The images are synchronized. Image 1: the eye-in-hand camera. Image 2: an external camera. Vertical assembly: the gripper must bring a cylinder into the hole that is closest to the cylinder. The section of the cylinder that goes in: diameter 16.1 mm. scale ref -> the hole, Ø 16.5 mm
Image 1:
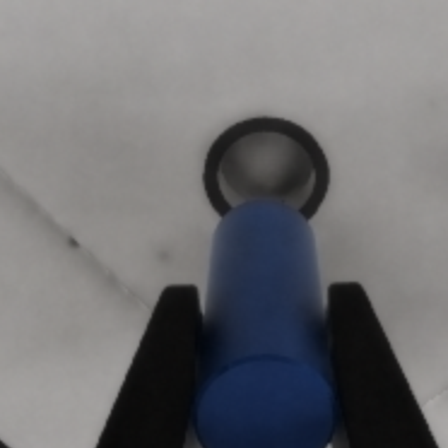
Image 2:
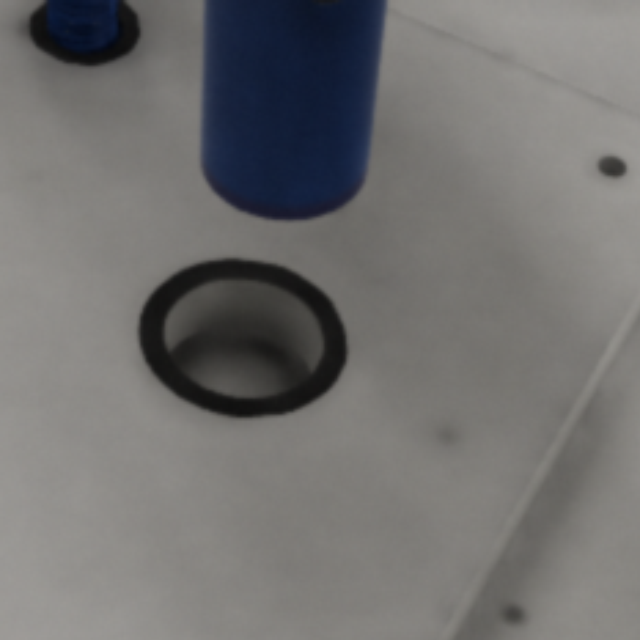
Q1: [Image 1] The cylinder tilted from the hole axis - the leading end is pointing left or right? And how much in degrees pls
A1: Left, 1°
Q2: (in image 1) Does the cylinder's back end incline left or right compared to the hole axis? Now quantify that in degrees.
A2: Right, 1°
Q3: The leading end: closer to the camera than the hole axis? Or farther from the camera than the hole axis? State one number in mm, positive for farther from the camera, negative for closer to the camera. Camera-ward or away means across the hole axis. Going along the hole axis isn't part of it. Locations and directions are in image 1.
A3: +1.5
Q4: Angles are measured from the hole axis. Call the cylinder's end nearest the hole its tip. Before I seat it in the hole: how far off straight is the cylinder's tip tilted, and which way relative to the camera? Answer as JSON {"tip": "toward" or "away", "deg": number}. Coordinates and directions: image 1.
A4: {"tip": "away", "deg": 3}
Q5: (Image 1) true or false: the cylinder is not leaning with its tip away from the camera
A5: false
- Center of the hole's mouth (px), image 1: [266, 177]
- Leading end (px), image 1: [263, 247]
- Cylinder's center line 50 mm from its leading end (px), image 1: [269, 417]
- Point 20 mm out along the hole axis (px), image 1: [265, 225]
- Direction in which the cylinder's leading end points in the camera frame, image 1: [-0.09, -0.41, 0.91]
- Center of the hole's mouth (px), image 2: [244, 335]
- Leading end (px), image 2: [284, 163]
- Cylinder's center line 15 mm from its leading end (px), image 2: [291, 41]
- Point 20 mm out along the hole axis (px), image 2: [263, 199]
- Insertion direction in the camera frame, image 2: [-0.11, 0.60, 0.79]
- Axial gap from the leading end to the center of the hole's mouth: 24.6 mm
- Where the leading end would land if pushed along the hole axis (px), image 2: [258, 334]
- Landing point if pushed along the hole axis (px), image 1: [265, 185]
